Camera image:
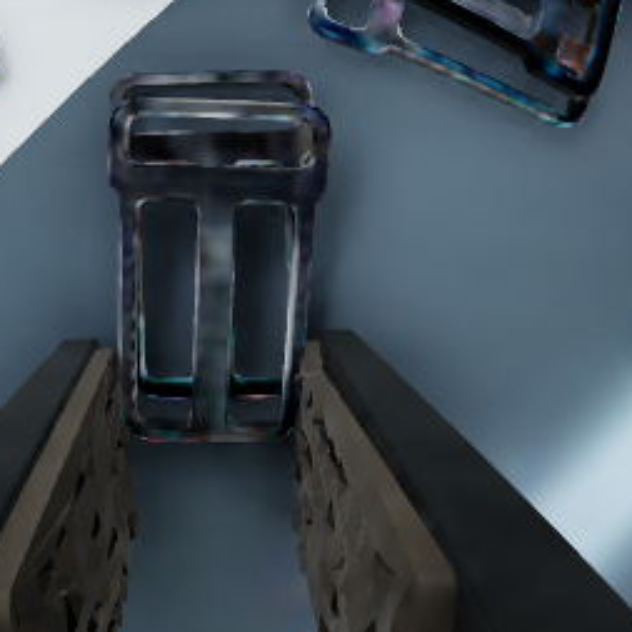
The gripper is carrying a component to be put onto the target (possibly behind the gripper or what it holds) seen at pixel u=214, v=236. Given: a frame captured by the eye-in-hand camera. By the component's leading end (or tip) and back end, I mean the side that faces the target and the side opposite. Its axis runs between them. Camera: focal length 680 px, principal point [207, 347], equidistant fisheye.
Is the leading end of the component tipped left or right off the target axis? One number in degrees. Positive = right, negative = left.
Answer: 0

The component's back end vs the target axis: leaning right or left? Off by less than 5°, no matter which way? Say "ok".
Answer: ok

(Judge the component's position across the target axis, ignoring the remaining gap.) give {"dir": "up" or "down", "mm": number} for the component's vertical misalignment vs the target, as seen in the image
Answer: {"dir": "down", "mm": 4.0}

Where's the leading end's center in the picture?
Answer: [214, 275]

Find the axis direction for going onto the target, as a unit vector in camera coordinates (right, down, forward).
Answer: [-0.02, -0.19, 0.98]

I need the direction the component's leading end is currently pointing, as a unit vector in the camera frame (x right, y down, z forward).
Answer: [-0.01, -0.28, 0.96]

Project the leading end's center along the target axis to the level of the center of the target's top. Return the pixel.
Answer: [214, 273]

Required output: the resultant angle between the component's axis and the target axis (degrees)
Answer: 5°
